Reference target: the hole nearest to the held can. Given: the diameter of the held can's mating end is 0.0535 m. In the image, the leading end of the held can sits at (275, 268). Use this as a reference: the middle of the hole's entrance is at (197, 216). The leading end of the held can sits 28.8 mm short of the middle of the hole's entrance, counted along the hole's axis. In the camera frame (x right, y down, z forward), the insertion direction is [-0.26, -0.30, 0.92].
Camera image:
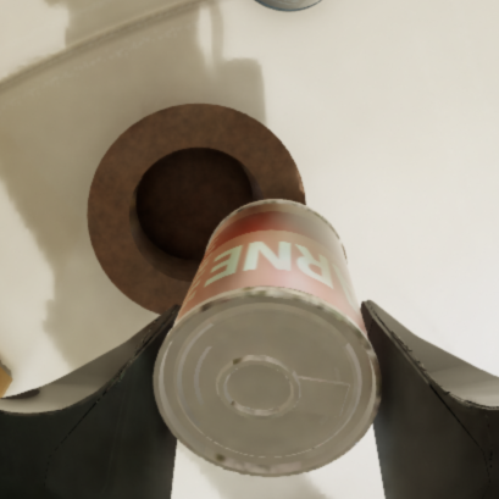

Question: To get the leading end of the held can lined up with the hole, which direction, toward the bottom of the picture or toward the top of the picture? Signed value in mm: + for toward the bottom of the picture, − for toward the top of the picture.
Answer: -16.1

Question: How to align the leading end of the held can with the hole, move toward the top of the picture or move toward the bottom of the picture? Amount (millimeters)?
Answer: up, 16.1 mm

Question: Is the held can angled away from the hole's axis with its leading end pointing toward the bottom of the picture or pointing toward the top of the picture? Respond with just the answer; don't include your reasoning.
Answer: up

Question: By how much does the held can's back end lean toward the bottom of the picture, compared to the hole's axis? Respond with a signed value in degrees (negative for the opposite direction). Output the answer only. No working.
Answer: 4.2

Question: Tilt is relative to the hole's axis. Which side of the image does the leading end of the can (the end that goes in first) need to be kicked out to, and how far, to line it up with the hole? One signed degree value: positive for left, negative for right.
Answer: 12.6°

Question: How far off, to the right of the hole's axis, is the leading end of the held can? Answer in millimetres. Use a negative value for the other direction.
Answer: 26.8

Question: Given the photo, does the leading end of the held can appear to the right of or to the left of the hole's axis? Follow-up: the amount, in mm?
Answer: right, 26.8 mm

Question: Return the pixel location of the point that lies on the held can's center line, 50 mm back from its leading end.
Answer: (271, 333)

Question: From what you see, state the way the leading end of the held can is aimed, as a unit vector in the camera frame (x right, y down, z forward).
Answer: [-0.04, -0.38, 0.92]

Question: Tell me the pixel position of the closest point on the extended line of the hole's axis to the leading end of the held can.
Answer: (201, 231)

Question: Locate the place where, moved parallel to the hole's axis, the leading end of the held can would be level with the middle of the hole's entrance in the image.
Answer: (262, 249)

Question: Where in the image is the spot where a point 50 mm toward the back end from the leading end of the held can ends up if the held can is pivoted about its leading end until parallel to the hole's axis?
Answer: (309, 319)

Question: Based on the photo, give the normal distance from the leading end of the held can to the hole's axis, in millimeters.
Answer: 31.3 mm
